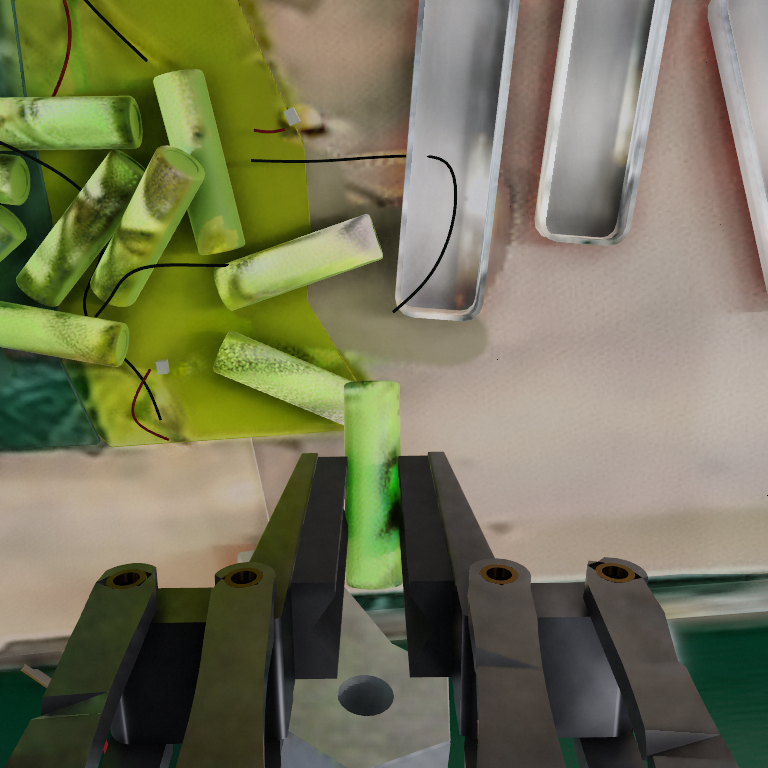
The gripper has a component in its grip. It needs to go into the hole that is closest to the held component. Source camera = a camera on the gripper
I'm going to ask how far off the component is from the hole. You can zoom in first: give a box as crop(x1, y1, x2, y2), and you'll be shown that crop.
crop(190, 358, 600, 768)
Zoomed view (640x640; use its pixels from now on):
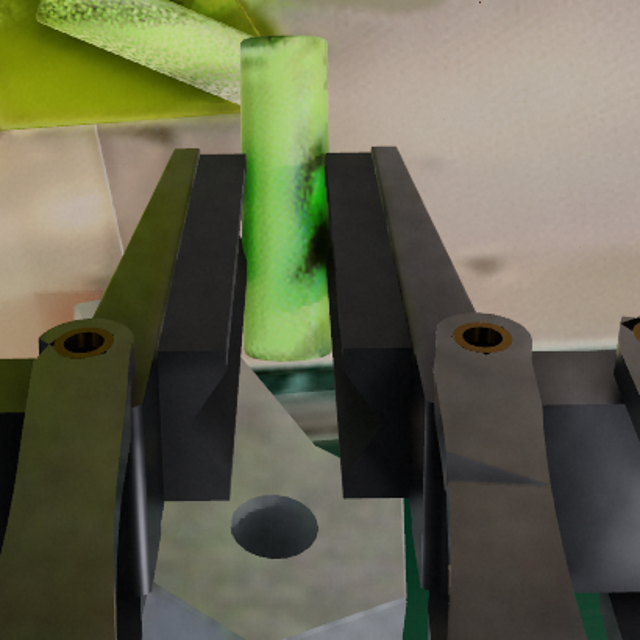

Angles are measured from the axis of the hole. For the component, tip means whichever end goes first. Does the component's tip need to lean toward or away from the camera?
It needs to lean away from the camera.

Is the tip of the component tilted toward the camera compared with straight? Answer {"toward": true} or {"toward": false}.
{"toward": true}

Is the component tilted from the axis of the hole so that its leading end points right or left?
Right

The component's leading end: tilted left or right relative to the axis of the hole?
Right

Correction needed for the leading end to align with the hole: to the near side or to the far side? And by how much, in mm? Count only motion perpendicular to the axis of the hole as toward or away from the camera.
0.2 mm to the near side

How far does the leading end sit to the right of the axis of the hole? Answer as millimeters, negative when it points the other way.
0.2

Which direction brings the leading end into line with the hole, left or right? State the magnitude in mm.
0.2 mm left

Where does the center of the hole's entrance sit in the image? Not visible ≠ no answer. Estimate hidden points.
(274, 525)

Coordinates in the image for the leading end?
(288, 353)

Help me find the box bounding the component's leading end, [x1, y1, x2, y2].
[243, 345, 333, 363]

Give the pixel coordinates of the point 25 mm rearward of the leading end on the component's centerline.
(286, 200)

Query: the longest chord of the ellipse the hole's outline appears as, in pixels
87

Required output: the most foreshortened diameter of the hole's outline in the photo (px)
63

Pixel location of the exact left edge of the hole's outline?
(230, 522)

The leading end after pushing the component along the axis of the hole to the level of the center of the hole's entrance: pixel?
(275, 524)

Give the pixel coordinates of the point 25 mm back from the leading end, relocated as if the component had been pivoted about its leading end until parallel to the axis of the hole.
(298, 216)
